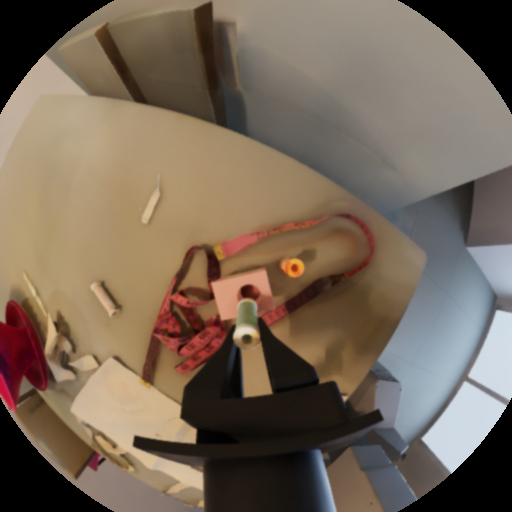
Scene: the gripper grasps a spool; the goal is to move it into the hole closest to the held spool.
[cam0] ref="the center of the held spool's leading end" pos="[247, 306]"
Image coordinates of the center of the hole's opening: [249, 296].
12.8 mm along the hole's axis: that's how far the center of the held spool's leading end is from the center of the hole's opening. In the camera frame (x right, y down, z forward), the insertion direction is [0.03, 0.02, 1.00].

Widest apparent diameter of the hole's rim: 24 px
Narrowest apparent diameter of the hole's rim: 23 px
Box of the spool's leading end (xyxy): [237, 297, 257, 315]
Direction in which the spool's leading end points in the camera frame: [-0.03, -0.14, 0.99]
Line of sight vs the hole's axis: 11.1°
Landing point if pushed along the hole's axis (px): [248, 303]
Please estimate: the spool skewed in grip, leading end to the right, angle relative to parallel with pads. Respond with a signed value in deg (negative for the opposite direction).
0.7
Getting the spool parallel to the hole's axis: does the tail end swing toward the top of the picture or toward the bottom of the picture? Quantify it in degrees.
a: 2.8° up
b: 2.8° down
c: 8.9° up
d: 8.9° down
c
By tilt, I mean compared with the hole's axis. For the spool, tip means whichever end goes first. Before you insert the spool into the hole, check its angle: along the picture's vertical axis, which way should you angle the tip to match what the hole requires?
Down
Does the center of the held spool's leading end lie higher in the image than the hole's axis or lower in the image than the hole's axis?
Lower
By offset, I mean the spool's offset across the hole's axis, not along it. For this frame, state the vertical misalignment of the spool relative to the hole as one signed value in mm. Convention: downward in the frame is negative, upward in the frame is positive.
-7.5 mm
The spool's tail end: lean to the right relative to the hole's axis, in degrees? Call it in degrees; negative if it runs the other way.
3.4
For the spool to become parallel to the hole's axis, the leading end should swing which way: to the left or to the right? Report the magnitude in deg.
Right, 3.4°
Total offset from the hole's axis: 7.5 mm
